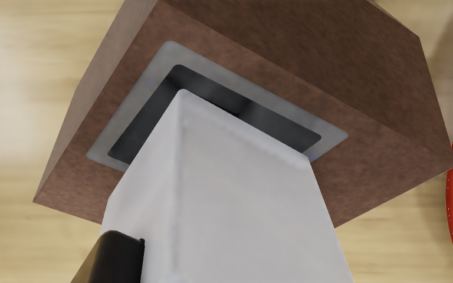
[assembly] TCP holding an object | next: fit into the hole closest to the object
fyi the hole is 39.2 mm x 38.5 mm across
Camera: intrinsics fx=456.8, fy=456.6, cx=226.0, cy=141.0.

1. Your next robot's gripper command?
Swing the object's rear end 5° left and 21° to the far side, pivoting on its leading end. Then guide it straight in.
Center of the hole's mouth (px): [209, 146]
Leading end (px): [206, 178]
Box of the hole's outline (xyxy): [105, 62, 324, 204]
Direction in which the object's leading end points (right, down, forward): [-0.06, -0.53, 0.85]
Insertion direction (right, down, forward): [0.07, -0.78, 0.62]
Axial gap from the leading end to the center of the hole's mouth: 9 mm
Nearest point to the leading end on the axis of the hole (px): [205, 176]
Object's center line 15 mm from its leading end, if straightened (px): [200, 237]
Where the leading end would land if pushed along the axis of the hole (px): [210, 148]
